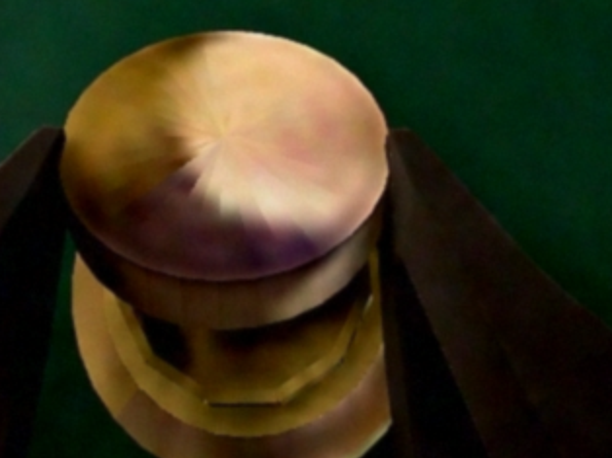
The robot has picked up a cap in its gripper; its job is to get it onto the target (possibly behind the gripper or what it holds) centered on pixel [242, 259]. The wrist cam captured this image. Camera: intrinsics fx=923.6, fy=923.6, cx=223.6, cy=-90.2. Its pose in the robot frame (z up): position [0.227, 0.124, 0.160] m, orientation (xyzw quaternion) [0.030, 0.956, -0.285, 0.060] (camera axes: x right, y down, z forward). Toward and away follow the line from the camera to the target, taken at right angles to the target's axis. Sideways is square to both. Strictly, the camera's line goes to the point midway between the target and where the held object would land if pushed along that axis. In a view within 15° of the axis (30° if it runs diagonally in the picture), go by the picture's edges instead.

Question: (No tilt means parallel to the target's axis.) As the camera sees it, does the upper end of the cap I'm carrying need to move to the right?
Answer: No

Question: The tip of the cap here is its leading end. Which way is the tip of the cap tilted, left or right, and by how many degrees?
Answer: Left, 15.2 degrees

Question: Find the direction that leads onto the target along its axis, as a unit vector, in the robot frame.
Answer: [0.00, 0.00, -1.00]

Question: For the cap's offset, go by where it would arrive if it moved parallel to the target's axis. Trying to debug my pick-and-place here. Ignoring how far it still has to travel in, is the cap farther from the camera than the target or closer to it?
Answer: Farther

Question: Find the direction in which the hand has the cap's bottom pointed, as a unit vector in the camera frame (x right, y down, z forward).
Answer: [0.02, 0.85, 0.53]

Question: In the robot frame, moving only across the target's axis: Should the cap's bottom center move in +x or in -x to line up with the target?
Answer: -x

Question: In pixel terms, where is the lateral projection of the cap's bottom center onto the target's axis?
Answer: (232, 240)

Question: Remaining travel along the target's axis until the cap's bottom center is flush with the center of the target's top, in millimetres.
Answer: Hard to tell when looking along the axis: probably 2 to 16 mm. A look from the side would help.

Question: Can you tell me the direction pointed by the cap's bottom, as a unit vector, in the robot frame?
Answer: [0.10, 0.42, -0.90]

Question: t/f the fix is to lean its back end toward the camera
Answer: true

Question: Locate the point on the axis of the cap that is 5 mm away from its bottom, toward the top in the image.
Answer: (224, 156)

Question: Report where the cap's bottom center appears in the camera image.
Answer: (225, 184)

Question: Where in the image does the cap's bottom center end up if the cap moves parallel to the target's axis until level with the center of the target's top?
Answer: (235, 207)

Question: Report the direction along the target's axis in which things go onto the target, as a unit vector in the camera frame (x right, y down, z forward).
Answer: [0.13, 0.54, 0.83]

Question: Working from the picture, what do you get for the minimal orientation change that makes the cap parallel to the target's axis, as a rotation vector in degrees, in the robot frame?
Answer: [-25, 6, 0]

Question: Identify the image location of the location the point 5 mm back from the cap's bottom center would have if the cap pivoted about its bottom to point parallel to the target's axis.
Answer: (220, 172)
